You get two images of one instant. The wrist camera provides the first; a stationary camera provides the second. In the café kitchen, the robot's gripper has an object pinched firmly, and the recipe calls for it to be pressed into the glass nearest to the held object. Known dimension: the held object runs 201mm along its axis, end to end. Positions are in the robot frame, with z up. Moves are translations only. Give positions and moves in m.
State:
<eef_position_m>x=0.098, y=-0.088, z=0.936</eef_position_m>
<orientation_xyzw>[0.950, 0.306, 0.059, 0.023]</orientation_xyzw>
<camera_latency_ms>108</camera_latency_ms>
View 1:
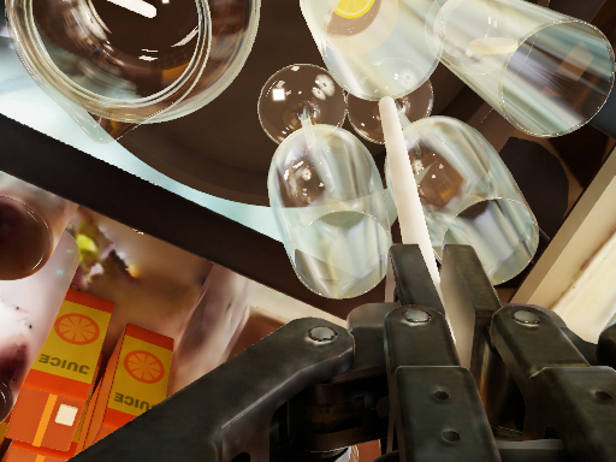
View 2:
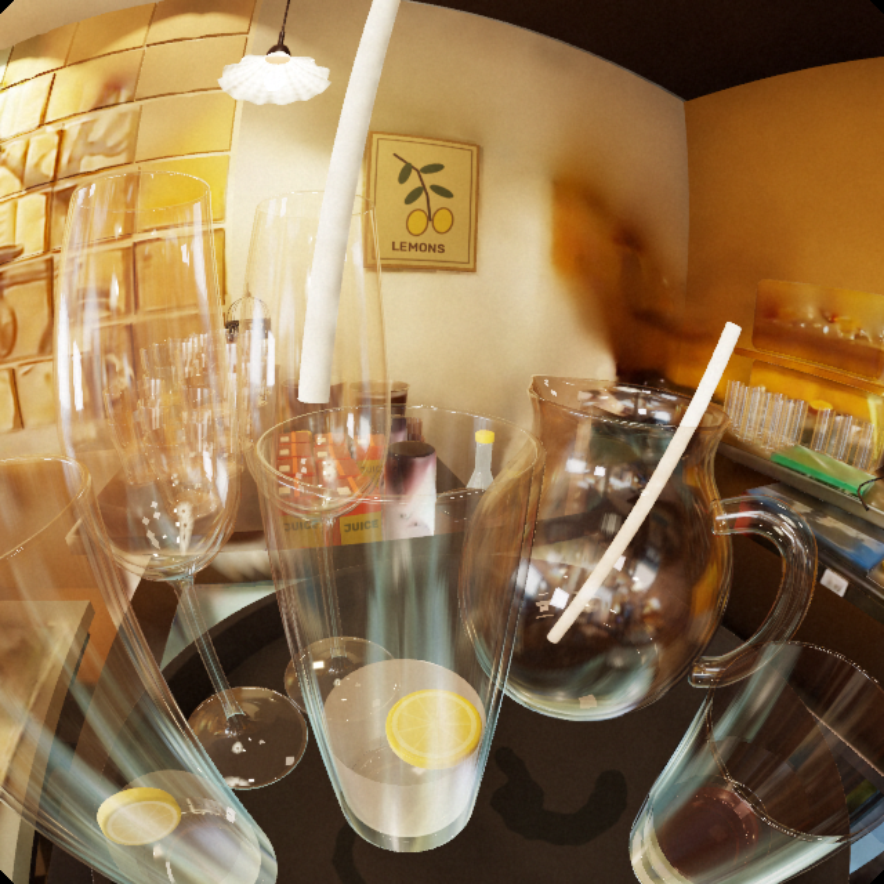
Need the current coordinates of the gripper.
x=0.098, y=-0.088, z=0.936
